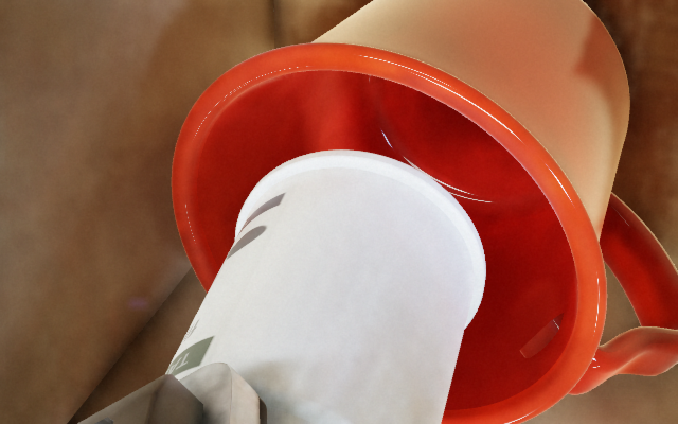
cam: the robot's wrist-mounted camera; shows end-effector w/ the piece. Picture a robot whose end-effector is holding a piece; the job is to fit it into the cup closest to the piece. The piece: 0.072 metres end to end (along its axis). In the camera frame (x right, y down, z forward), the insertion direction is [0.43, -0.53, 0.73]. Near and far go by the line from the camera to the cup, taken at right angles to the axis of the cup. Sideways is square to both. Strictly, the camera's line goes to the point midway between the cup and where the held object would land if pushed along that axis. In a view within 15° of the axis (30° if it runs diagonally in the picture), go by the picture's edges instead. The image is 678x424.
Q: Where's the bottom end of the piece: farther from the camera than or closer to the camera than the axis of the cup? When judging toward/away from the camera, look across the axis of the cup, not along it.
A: closer
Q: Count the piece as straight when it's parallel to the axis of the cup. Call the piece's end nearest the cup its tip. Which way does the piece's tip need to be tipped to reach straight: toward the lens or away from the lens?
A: Toward the lens, by 7°.
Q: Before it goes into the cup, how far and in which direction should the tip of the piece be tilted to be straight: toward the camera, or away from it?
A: 7° toward the camera
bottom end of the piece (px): (360, 256)
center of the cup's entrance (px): (363, 268)
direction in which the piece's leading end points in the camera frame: [0.25, -0.54, 0.80]
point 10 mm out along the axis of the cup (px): (340, 299)
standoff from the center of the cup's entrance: 5.9 mm
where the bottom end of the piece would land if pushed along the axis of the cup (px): (373, 237)
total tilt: 12 deg
